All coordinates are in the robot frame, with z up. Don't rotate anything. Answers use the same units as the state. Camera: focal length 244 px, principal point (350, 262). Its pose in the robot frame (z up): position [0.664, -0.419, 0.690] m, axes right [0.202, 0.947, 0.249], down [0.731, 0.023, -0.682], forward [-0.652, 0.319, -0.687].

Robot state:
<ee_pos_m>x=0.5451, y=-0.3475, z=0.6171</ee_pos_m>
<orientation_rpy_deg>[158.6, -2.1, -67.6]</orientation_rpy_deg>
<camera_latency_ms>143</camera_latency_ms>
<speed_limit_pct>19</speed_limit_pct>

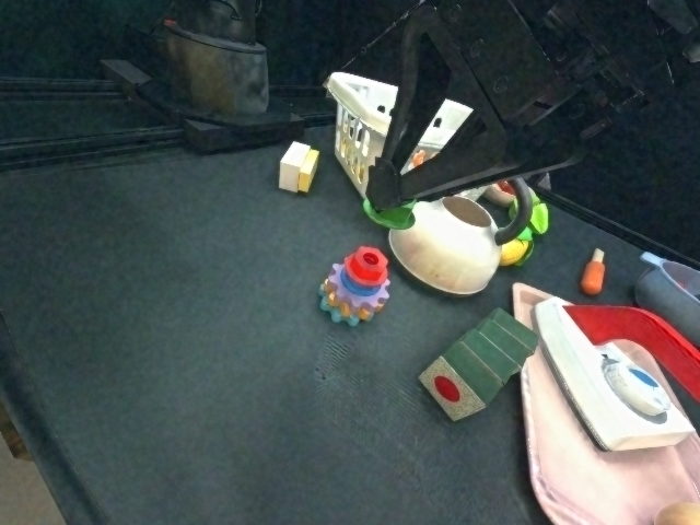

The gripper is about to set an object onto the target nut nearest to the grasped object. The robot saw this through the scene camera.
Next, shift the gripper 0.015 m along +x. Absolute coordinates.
x=0.5601, y=-0.3475, z=0.6171

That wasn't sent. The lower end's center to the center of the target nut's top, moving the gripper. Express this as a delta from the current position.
x=0.0016, y=0.0007, z=-0.0390
